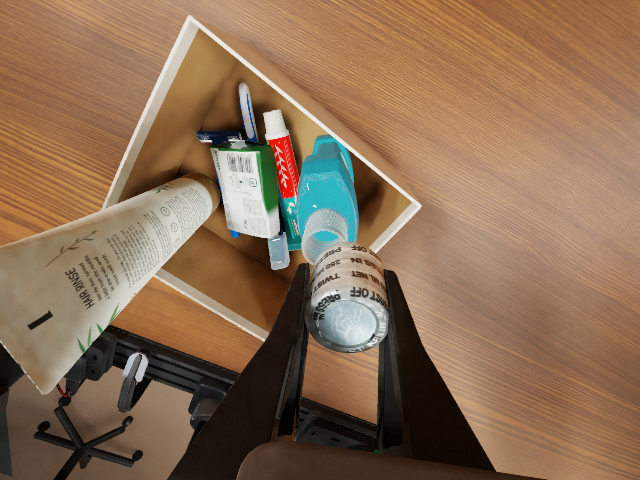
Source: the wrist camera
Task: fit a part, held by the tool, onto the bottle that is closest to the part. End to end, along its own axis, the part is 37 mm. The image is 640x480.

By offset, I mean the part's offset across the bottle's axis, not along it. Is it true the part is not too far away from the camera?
No
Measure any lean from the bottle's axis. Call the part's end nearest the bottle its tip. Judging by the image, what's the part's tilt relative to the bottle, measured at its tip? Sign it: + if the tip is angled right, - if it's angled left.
1.6°
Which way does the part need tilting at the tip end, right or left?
Left
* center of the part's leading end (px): (348, 269)
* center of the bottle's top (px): (324, 249)
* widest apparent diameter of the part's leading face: 67 px
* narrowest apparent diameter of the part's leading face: 56 px
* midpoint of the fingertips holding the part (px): (349, 275)
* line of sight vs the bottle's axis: 28.6°
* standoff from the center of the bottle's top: 16.9 mm
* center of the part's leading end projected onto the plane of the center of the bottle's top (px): (347, 252)
